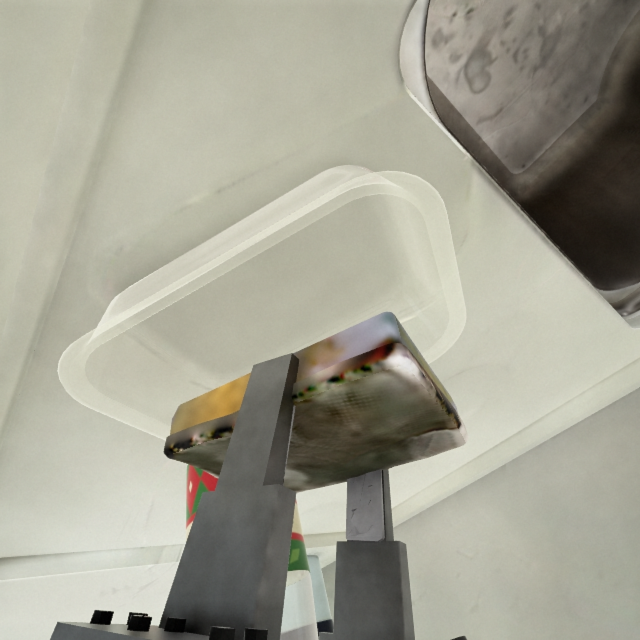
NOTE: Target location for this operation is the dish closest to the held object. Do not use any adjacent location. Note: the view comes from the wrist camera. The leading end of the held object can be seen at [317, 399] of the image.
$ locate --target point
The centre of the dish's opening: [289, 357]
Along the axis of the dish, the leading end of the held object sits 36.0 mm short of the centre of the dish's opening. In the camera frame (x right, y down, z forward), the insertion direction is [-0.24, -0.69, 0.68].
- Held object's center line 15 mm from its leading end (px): [320, 435]
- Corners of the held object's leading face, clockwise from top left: [174, 401], [392, 304], [452, 397], [273, 455]
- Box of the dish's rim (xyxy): [76, 194, 456, 450]
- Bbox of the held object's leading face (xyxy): [174, 304, 452, 455]
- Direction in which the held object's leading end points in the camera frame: [-0.05, -0.71, 0.70]
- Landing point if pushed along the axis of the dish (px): [299, 335]
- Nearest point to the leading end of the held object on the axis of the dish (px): [304, 422]
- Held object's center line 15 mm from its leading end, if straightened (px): [327, 433]
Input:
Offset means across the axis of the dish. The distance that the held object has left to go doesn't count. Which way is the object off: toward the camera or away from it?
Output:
Toward the camera, 15 mm.
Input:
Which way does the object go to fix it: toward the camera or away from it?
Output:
Away from the camera, 15 mm.
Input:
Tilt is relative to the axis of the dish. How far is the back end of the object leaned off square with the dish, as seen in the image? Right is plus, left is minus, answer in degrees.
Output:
-11°
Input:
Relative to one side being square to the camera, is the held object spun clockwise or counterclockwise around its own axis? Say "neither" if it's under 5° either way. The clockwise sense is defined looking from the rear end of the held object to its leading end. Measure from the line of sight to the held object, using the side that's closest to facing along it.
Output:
Counterclockwise
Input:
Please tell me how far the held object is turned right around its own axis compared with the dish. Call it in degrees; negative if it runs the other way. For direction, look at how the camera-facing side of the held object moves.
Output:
-6
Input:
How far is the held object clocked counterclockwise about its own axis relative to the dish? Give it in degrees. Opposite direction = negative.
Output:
6
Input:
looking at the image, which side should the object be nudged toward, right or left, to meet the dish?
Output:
left
